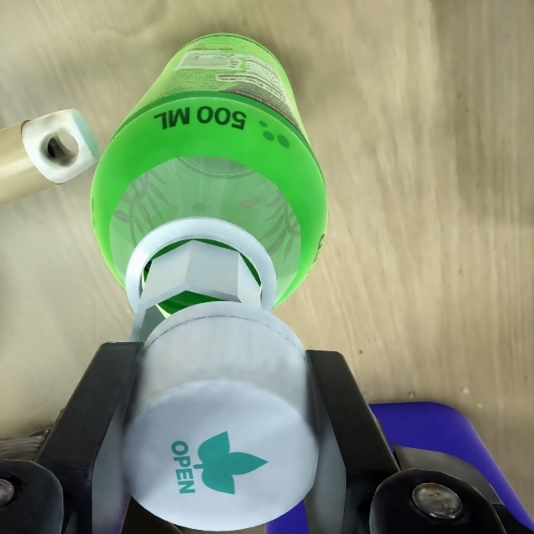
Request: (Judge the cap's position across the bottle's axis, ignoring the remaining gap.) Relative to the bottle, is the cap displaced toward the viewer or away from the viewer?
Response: Away from the viewer
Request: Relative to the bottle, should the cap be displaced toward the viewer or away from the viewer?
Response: Toward the viewer
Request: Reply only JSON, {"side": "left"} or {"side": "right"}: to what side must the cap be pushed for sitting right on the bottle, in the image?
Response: {"side": "left"}
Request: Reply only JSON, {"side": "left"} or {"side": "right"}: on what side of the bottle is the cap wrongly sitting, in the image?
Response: {"side": "right"}
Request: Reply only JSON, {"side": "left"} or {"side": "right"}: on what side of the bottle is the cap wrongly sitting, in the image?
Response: {"side": "right"}
